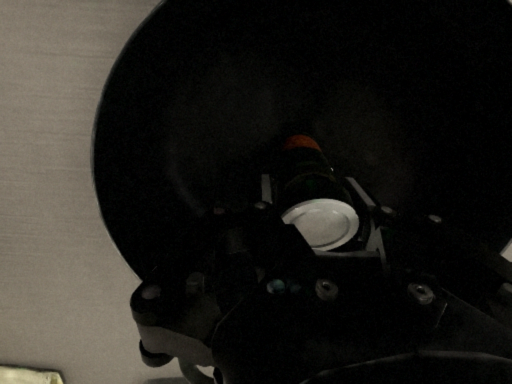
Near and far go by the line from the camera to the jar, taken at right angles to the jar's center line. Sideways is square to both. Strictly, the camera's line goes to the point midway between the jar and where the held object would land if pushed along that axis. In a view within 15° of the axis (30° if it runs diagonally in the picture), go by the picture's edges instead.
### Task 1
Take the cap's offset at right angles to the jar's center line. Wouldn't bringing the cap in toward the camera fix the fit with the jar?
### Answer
No
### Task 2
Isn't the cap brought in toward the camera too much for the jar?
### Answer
Yes
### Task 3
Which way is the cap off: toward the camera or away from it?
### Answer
Toward the camera, 7 mm.
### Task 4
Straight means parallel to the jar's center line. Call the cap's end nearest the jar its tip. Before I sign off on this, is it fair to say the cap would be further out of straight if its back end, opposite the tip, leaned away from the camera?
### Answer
Yes
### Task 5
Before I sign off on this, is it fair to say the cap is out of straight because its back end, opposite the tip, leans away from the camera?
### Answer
Yes
